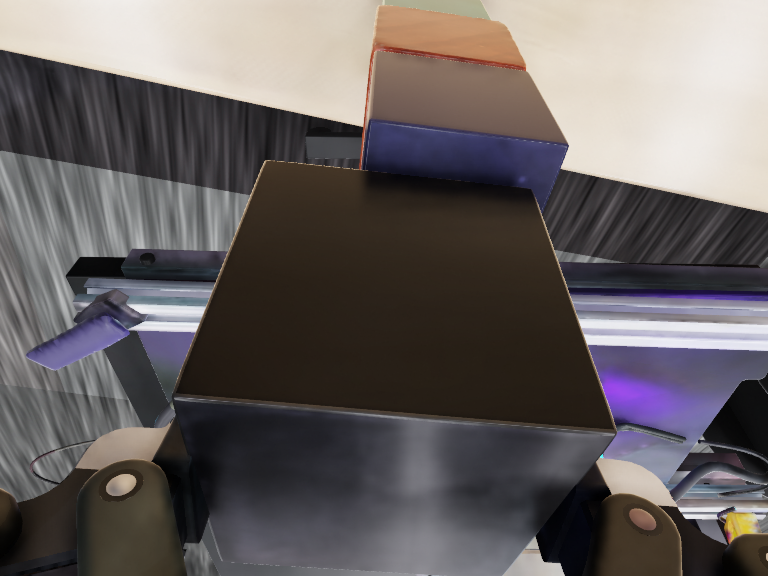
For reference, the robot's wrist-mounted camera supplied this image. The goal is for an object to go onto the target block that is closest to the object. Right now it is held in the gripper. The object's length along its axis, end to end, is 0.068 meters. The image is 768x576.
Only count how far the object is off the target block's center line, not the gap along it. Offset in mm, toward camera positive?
-15.0 mm
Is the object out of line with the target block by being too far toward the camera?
No
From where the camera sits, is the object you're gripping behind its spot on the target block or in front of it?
Behind
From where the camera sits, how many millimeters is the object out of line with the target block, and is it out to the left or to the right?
18.1 mm, to the left
